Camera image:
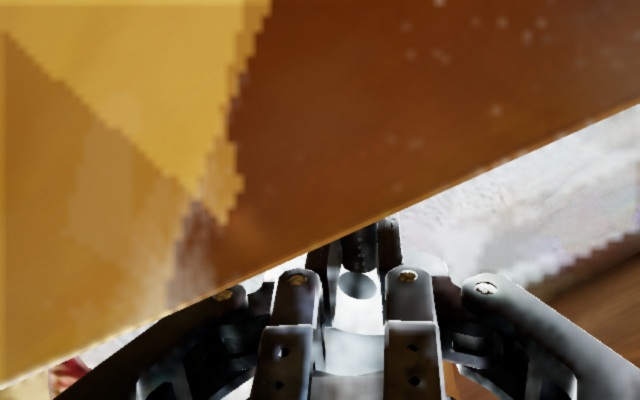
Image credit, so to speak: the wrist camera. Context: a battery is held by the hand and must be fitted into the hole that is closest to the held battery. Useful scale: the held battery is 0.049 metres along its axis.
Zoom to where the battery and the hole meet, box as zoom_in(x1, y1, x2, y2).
zoom_in(300, 230, 410, 340)
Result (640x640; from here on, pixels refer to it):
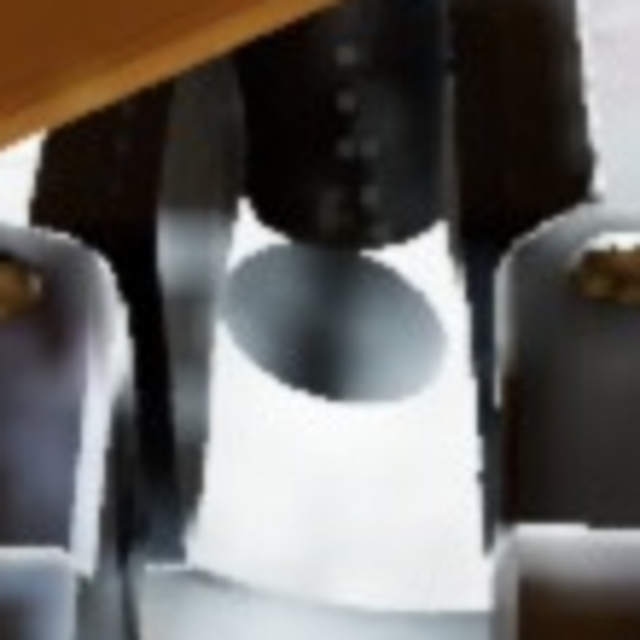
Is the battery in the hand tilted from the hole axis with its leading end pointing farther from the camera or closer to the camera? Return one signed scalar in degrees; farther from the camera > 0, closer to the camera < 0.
-3
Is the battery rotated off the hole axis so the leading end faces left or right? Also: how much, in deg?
15° right
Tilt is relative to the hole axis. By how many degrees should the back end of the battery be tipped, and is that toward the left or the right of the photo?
15°, toward the right.
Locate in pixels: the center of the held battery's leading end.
[351, 213]
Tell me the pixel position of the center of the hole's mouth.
[333, 320]
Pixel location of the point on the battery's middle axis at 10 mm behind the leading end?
[341, 63]
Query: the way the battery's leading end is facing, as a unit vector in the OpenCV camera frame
[0.08, 0.92, 0.39]
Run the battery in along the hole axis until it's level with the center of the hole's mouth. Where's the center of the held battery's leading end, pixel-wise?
[326, 319]
